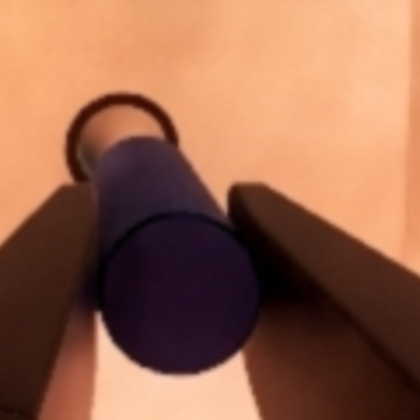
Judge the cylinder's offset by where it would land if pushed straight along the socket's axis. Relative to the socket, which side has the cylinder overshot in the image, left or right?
Right
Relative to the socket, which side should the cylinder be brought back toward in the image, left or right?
Left
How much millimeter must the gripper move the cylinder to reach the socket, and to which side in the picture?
2 mm to the left
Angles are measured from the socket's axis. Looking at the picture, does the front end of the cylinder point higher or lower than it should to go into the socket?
lower
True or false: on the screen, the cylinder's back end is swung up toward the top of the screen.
True
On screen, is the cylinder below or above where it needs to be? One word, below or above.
above
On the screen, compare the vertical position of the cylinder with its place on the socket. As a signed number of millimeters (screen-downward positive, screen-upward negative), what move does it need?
+3 mm
